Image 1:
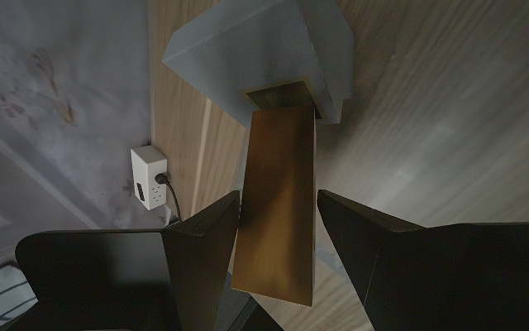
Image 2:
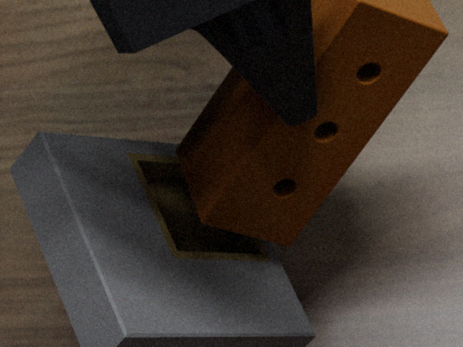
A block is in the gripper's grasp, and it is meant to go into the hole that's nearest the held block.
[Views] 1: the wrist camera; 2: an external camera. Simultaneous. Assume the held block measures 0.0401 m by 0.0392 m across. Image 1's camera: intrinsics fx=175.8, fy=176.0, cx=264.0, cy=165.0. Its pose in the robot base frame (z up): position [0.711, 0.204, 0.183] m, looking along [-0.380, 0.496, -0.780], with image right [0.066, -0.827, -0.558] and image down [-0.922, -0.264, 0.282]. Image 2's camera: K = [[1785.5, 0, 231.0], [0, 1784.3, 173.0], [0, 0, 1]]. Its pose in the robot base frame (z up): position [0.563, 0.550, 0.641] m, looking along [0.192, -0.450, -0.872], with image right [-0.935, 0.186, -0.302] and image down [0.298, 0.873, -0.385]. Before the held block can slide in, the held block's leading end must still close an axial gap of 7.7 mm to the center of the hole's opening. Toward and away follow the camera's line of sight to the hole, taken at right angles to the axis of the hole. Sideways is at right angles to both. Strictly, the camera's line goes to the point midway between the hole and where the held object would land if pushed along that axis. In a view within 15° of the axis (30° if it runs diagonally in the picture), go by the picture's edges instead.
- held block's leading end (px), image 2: (231, 199)
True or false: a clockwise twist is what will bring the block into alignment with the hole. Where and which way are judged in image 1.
False
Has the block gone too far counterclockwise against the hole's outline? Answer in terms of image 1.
No
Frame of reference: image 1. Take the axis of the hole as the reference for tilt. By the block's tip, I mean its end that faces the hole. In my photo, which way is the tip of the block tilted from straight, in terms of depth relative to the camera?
Away from the camera
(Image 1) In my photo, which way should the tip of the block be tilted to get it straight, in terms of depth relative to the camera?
Toward the camera
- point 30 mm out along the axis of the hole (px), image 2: (244, 156)
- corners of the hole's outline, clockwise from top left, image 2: (137, 160), (219, 166), (260, 253), (177, 250)
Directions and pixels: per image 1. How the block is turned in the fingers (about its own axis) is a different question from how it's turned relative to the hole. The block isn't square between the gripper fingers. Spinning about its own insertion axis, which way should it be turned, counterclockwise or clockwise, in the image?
clockwise
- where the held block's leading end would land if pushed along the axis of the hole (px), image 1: (289, 114)
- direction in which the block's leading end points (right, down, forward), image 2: [-0.51, 0.72, 0.48]
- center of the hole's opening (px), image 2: (199, 207)
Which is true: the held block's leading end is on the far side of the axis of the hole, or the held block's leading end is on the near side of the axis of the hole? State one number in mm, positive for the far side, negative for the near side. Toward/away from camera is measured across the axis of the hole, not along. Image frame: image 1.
8.9
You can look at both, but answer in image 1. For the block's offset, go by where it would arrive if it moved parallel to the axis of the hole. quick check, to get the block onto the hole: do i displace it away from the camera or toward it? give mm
toward the camera, 8.9 mm
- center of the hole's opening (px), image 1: (285, 106)
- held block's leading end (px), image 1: (287, 123)
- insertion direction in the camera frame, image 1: [0.22, -0.95, 0.22]
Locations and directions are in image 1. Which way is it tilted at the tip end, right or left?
left
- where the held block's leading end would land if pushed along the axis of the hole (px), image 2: (220, 211)
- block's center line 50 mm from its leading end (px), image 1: (283, 190)
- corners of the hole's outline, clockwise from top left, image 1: (245, 93), (303, 80), (322, 118), (273, 122)
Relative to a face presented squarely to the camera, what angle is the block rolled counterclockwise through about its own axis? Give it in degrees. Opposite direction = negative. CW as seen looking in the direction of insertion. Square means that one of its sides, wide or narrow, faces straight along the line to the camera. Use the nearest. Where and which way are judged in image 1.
12
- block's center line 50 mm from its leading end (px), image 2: (303, 99)
